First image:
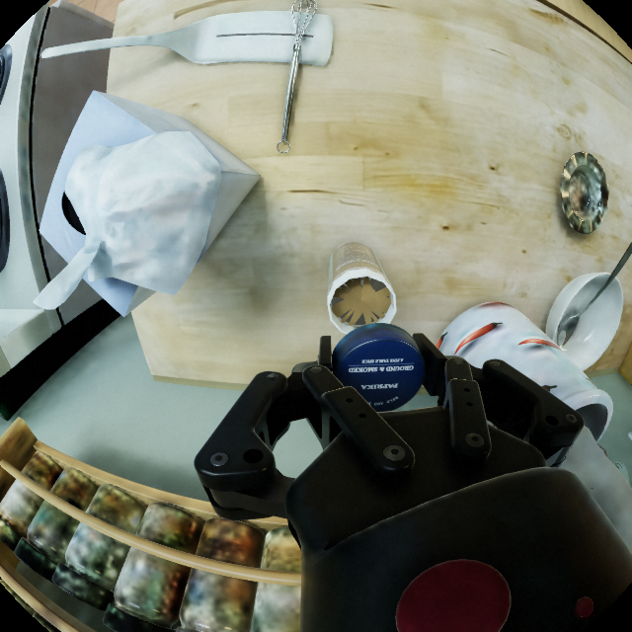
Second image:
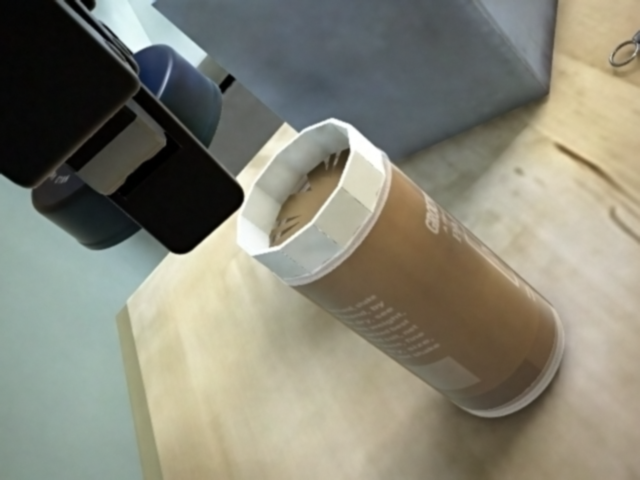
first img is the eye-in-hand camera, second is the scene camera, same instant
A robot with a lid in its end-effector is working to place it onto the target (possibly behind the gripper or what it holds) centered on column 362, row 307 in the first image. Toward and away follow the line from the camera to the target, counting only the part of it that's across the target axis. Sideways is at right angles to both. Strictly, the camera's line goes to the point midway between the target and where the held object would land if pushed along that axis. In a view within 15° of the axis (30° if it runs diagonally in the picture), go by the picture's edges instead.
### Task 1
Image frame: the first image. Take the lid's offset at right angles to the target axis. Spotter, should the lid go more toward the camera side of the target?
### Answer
Yes

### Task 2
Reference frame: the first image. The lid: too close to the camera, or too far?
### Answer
Too far

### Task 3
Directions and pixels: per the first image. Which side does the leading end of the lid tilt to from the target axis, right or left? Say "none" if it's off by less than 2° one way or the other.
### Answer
Left

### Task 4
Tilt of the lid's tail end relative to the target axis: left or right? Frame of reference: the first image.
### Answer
Right

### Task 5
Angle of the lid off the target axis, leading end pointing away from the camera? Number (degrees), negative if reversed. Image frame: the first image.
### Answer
1
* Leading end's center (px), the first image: [375, 363]
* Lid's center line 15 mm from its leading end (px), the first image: [380, 379]
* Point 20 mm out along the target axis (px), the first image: [365, 321]
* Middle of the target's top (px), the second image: [292, 185]
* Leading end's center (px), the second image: [148, 163]
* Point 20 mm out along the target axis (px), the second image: [239, 141]
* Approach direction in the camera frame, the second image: [0.68, 0.53, 0.50]
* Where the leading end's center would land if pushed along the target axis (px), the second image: [253, 241]
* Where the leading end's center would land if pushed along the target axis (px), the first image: [368, 332]
